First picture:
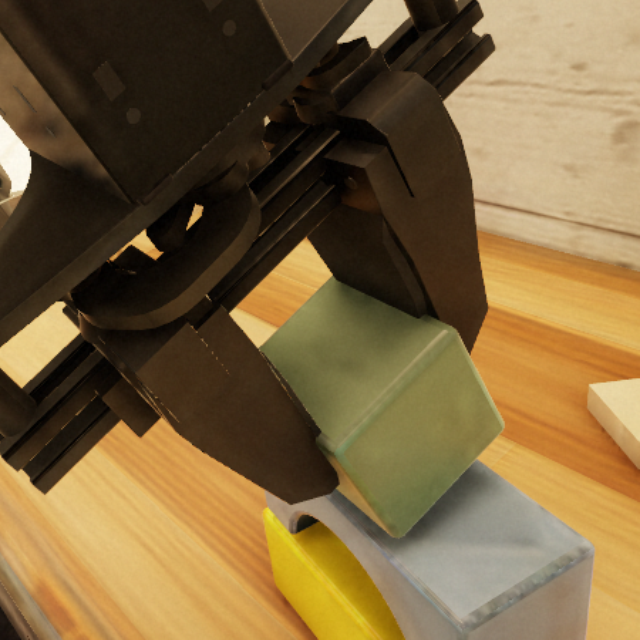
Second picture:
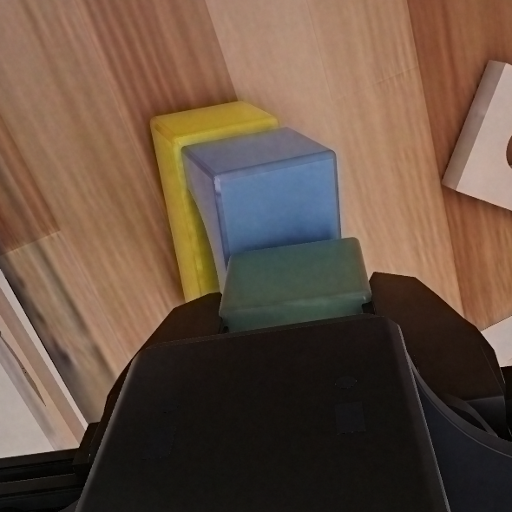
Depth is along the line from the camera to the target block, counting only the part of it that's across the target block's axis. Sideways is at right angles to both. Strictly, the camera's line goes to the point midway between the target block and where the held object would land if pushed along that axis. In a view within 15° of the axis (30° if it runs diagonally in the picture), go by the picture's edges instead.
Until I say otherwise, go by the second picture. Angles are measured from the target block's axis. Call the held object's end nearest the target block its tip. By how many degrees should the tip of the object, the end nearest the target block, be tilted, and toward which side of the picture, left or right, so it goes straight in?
18° to the left

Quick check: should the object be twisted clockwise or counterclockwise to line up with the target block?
clockwise

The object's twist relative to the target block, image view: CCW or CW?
CCW

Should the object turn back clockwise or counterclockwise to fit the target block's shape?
clockwise
